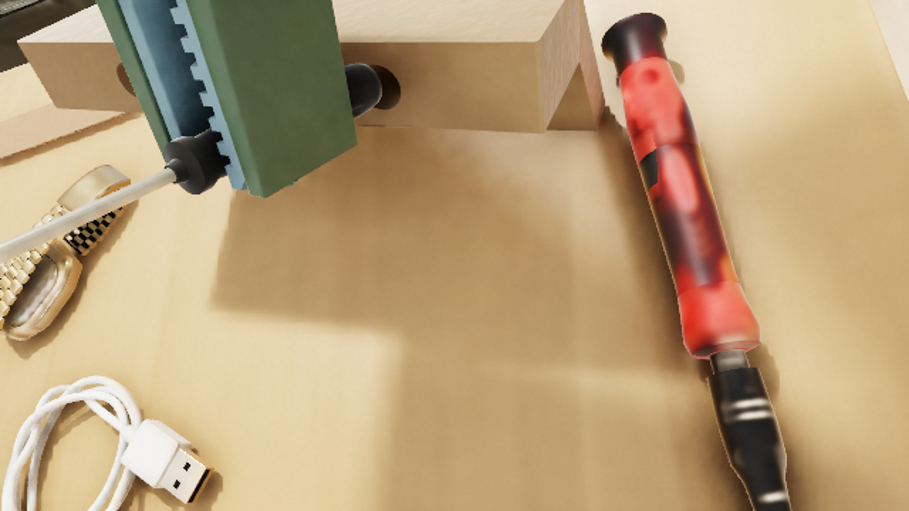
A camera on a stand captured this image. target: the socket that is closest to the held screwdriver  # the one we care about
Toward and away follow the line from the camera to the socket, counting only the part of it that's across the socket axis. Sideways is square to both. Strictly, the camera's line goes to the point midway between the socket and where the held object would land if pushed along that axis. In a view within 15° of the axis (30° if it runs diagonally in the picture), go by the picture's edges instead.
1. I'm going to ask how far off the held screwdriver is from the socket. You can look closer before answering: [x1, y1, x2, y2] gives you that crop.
[320, 10, 470, 160]
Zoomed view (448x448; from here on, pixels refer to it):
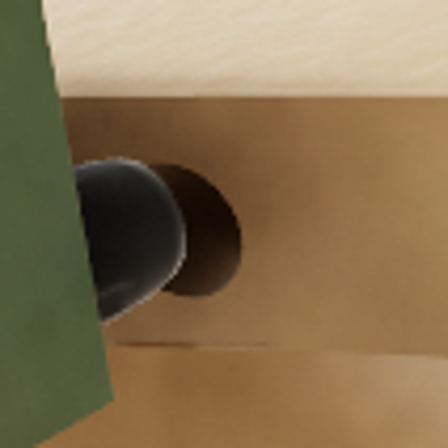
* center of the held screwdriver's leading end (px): (142, 220)
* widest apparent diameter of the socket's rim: 149 px
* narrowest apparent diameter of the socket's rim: 114 px
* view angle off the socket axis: 38°
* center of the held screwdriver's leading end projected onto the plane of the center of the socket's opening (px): (185, 177)
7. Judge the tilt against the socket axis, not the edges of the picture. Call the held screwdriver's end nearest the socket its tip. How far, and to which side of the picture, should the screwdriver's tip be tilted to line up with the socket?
13° to the left
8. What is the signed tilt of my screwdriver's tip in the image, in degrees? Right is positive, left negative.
13°
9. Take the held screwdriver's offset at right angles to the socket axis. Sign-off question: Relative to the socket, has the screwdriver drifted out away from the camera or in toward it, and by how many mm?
In toward the camera, 4.2 mm
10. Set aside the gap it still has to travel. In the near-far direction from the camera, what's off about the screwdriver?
It's too near the camera.
